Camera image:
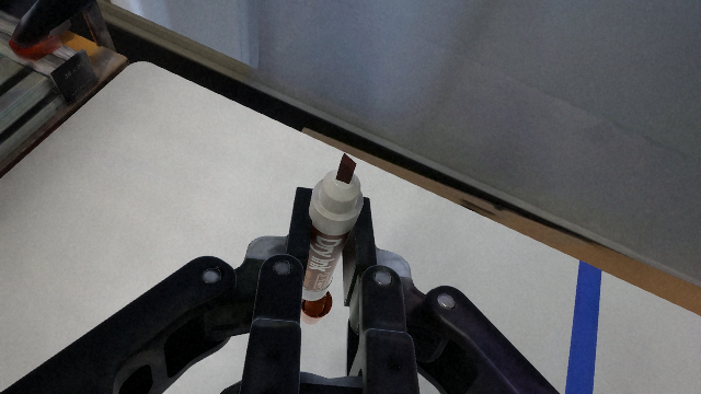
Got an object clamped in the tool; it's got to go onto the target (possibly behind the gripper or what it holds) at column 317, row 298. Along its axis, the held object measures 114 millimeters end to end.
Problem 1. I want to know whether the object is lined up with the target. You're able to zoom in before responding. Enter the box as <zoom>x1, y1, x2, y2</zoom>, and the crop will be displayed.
<zoom>280, 230, 390, 340</zoom>
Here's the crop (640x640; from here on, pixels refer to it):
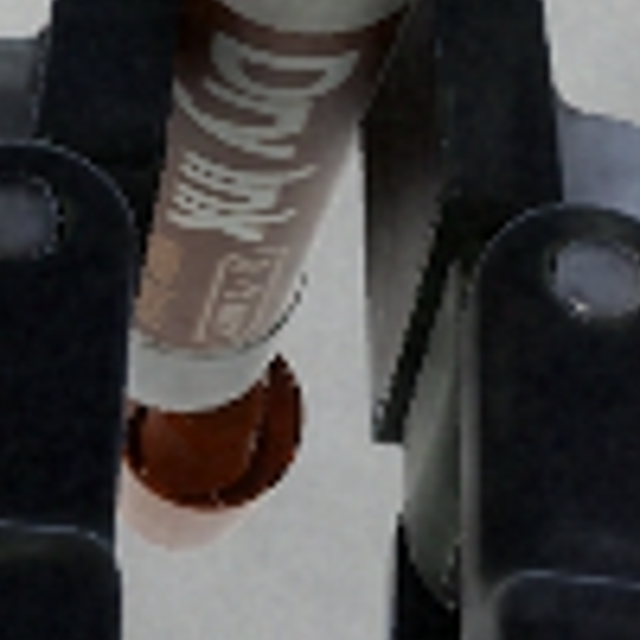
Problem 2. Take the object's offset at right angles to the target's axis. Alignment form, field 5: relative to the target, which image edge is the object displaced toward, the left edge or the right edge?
Left edge
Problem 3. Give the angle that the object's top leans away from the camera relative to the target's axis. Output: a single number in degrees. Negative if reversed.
-1
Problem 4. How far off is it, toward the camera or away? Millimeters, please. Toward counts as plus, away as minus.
-3 mm
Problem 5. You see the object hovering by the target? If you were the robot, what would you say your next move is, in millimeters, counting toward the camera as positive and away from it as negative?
+3 mm
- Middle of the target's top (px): (215, 396)
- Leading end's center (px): (182, 313)
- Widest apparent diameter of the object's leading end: 203 px
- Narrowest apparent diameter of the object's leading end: 194 px
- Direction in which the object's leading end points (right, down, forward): [-0.18, 0.49, 0.86]
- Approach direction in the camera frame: [-0.18, 0.50, 0.85]
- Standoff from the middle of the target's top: 8 mm
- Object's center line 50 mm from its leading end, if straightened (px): (253, 92)
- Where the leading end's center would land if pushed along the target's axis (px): (172, 341)
